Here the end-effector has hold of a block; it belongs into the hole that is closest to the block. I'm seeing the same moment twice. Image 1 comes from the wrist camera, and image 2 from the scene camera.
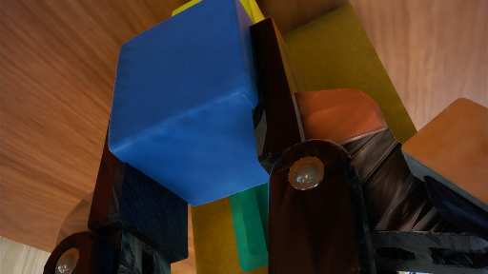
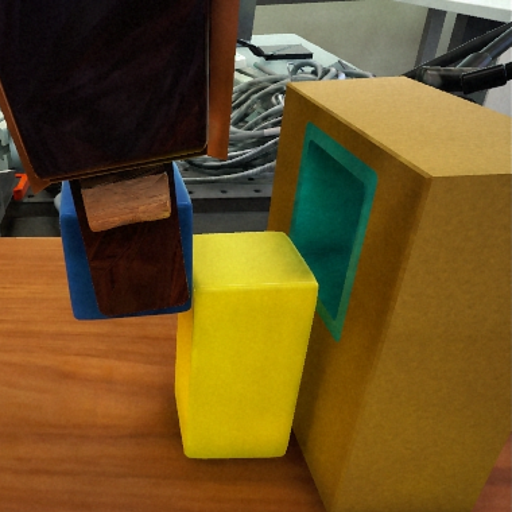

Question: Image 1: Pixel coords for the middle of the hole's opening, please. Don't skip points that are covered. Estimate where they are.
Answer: x=288, y=187
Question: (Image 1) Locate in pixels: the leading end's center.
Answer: x=240, y=138
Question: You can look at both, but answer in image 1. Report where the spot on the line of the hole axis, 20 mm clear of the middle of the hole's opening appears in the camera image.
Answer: x=264, y=162
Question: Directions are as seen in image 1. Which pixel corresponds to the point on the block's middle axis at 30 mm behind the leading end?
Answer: x=170, y=64
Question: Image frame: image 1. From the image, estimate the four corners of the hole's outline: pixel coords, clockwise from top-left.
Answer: x=233, y=160, x=323, y=123, x=358, y=222, x=250, y=257
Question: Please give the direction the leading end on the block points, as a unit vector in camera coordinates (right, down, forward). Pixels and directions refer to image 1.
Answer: [0.45, 0.49, 0.74]
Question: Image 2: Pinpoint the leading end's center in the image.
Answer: x=183, y=232
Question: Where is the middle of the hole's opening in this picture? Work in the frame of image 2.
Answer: x=321, y=226
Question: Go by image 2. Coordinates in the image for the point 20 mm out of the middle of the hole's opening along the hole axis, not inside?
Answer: x=242, y=229
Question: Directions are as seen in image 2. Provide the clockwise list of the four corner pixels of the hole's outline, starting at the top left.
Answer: x=309, y=137, x=366, y=185, x=335, y=323, x=290, y=254
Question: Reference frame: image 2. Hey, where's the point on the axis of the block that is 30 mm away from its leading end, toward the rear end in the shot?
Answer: x=68, y=242
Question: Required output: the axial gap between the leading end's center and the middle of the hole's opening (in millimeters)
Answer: 35.1 mm
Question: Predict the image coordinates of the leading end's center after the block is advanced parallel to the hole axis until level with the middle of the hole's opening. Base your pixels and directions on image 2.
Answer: x=322, y=226
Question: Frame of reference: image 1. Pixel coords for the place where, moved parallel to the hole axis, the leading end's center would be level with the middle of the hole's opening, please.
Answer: x=287, y=188
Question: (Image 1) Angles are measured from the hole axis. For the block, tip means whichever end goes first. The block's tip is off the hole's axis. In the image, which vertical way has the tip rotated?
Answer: Down
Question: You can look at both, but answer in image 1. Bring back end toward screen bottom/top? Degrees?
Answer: Toward screen bottom, 2.4°
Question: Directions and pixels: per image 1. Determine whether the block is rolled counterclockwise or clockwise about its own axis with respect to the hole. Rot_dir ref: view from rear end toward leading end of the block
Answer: clockwise
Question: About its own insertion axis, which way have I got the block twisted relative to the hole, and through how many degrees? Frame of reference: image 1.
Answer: Clockwise, through 2.2 degrees.
